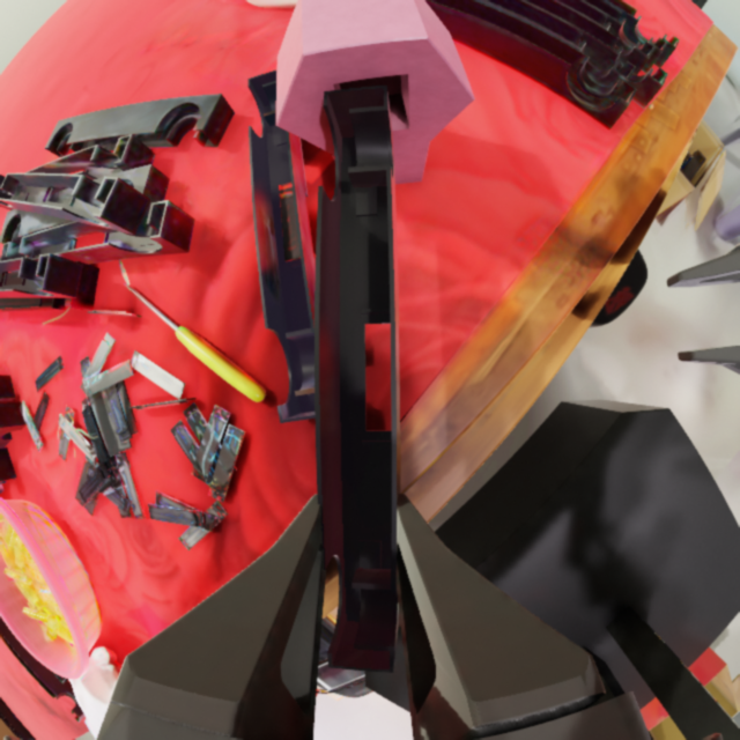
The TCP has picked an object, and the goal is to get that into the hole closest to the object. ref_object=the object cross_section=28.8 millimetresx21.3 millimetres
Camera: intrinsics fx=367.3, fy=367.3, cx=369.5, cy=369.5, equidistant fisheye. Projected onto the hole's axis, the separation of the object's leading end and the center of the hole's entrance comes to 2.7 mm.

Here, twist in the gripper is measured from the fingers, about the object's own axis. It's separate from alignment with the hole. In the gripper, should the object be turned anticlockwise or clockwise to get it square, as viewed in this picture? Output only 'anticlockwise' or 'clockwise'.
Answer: clockwise

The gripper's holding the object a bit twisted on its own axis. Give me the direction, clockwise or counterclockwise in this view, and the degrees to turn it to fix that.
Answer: Clockwise, 8°

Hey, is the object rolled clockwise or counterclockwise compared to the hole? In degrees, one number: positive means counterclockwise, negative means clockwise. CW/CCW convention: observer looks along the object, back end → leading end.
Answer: +1

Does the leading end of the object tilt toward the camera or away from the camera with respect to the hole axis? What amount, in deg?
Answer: away, 1°

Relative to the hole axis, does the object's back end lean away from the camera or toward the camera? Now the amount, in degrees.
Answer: toward, 1°

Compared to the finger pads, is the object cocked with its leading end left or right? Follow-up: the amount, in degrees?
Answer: 0°

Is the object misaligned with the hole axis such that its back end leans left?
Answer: yes

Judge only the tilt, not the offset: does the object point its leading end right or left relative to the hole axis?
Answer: right
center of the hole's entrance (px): (375, 107)
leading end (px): (361, 113)
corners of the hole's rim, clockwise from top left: (333, 84), (408, 74), (409, 129), (347, 137)
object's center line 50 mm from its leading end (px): (361, 230)
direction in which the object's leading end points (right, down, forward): [-0.01, -1.00, 0.03]
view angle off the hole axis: 48°
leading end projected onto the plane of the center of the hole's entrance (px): (360, 108)
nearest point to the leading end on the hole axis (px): (375, 112)
